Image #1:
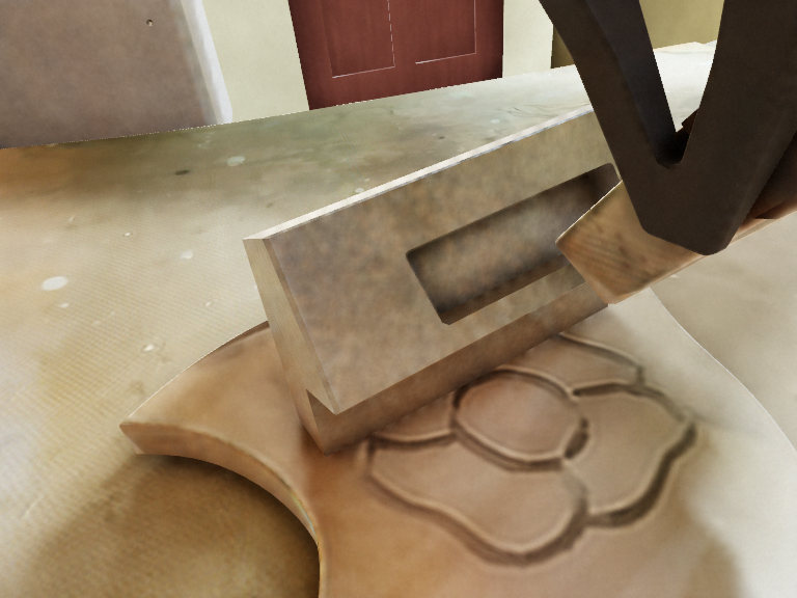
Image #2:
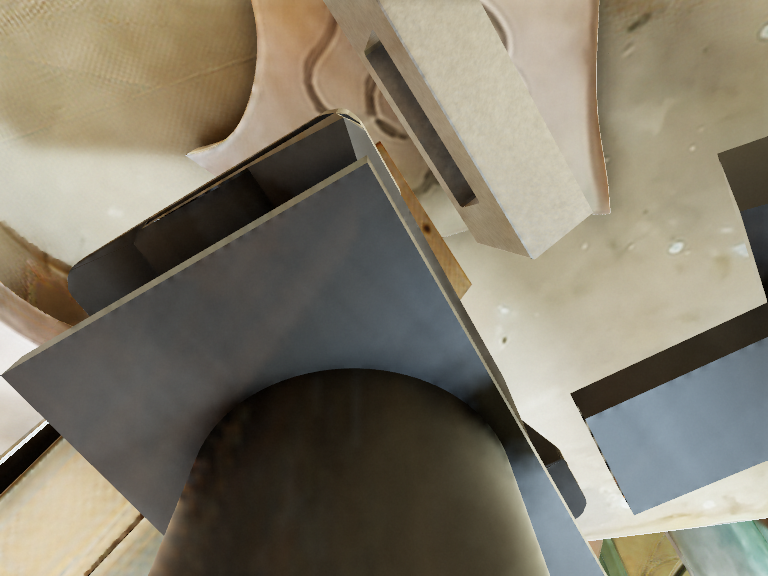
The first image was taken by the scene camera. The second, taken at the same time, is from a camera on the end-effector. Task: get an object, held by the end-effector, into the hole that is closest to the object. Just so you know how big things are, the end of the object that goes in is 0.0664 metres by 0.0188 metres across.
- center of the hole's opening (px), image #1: x=532, y=239

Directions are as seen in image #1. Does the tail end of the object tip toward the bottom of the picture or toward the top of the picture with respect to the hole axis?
up

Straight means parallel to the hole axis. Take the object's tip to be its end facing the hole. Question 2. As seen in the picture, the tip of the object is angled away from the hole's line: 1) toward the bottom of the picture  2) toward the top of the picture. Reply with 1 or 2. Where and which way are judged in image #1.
1

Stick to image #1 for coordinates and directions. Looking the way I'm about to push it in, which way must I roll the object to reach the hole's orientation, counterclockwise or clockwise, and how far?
Counterclockwise, 2.1°.

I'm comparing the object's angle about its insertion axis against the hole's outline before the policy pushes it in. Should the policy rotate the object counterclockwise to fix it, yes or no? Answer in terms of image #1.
Yes.
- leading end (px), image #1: x=678, y=227
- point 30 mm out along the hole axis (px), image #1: x=625, y=238
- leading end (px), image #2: x=415, y=224
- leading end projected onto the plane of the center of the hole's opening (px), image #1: x=619, y=229
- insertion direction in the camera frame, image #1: [-0.41, -0.09, 0.91]
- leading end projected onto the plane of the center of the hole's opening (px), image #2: x=454, y=193
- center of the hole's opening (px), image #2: x=422, y=128
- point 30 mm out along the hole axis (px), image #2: x=352, y=180

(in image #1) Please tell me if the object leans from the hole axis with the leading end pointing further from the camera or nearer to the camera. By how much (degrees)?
9.0° further

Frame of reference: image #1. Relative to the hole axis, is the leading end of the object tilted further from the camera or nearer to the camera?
further

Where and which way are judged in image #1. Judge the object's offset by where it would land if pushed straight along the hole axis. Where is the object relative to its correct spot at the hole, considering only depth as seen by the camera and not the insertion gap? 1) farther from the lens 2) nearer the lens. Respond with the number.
1

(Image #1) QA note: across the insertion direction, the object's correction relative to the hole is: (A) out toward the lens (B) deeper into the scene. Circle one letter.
A
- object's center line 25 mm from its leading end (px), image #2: x=375, y=266
